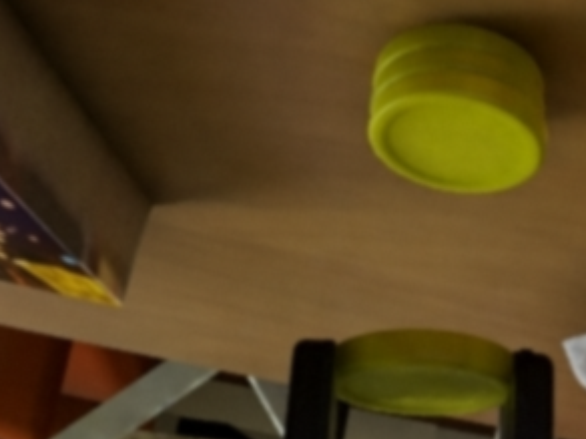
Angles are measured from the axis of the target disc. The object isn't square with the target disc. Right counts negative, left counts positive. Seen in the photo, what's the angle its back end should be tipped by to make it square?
6.8°
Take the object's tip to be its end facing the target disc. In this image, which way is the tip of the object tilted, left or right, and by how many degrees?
Left, 6.8 degrees
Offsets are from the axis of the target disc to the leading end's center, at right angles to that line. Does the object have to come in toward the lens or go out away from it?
in
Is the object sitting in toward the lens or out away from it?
out
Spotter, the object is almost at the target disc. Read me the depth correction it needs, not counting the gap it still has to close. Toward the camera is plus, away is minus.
+6 mm
